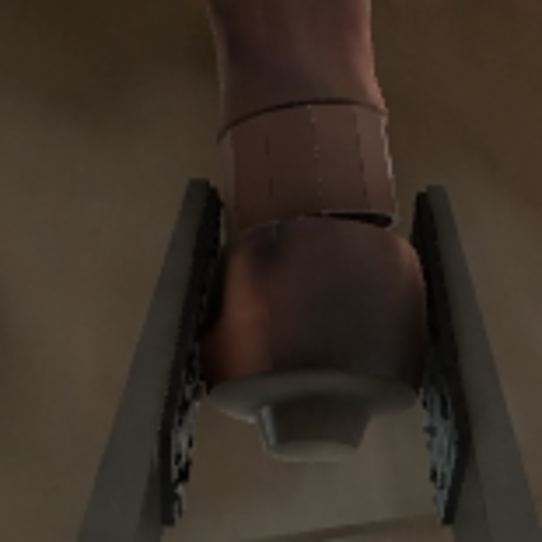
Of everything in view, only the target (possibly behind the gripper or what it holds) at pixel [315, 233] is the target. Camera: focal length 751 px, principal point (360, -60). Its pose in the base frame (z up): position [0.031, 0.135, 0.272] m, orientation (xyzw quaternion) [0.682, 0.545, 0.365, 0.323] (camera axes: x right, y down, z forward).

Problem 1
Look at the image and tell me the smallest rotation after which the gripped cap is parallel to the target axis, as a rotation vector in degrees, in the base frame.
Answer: [-6, 15, 0]
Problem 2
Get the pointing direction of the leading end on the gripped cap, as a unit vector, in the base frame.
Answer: [0.25, 0.10, -0.96]
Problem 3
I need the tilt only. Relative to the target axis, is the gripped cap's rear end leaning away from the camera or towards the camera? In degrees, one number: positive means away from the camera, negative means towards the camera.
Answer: -13
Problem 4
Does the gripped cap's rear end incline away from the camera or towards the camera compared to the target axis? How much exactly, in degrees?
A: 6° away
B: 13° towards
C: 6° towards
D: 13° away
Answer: B
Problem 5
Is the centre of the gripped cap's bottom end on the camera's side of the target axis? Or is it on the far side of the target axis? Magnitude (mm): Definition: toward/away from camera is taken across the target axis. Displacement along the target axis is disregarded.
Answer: Can't tell exactly from this view: probably between 11 mm to the camera's side and 4 mm to the far side. A closer look or another angle would help.
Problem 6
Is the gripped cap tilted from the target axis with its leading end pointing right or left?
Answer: right
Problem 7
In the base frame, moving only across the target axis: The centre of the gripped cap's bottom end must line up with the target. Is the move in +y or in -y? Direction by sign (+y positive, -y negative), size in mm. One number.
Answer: 0
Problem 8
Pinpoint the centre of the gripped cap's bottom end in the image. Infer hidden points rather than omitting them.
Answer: (317, 263)
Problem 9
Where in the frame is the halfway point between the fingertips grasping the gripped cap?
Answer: (316, 227)
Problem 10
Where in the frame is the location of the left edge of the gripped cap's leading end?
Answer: (215, 264)
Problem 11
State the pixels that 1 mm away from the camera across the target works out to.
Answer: 1.0
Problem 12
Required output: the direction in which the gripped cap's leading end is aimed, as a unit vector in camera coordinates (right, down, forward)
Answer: [-0.01, -0.70, 0.71]
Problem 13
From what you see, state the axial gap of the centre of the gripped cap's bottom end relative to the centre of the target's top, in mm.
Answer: 6 mm
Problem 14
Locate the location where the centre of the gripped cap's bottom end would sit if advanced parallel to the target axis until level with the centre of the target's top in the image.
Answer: (314, 231)
